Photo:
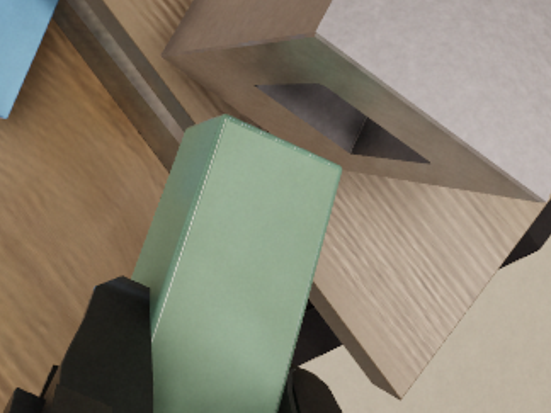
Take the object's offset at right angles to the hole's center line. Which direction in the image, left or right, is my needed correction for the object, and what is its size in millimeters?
Right, 13.3 mm
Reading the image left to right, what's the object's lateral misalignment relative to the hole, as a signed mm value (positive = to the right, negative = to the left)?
-13.3 mm
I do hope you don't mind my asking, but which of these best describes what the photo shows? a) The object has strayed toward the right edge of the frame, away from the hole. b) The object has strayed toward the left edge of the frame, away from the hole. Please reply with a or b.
b
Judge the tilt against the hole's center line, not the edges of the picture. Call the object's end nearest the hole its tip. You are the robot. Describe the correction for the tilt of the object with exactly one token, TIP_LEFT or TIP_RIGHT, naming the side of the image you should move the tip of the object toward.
TIP_RIGHT
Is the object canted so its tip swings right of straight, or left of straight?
Left
